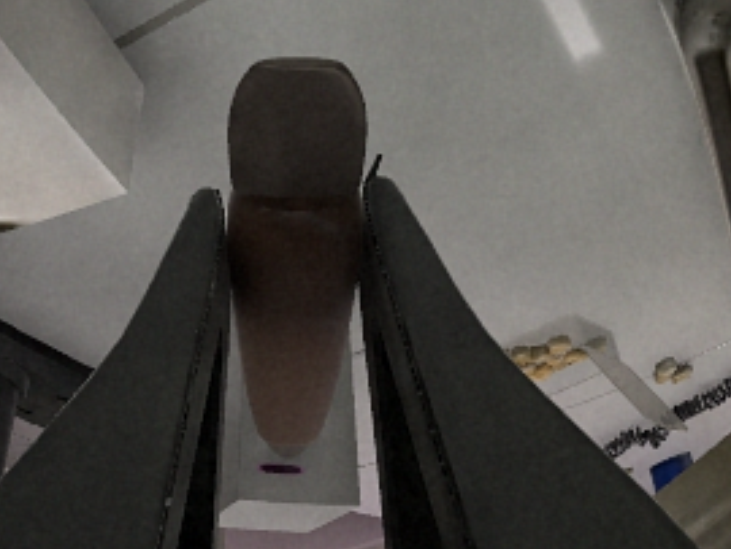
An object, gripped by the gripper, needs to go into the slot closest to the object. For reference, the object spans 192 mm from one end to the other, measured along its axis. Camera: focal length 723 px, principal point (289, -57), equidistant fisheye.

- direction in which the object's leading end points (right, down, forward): [-0.01, 0.78, 0.62]
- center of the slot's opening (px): (280, 469)
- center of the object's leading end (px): (288, 457)
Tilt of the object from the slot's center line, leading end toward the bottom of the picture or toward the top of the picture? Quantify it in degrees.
5 degrees up
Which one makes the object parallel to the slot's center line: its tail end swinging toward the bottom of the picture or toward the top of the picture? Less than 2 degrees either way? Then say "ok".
up
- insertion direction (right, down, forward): [-0.30, 0.80, 0.52]
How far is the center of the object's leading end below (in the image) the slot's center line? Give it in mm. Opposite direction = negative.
-2.8
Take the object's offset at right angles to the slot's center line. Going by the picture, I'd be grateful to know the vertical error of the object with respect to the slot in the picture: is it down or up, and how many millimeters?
Up, 2.8 mm
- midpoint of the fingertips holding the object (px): (293, 208)
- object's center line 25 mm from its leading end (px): (288, 442)
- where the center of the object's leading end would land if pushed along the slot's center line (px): (283, 461)
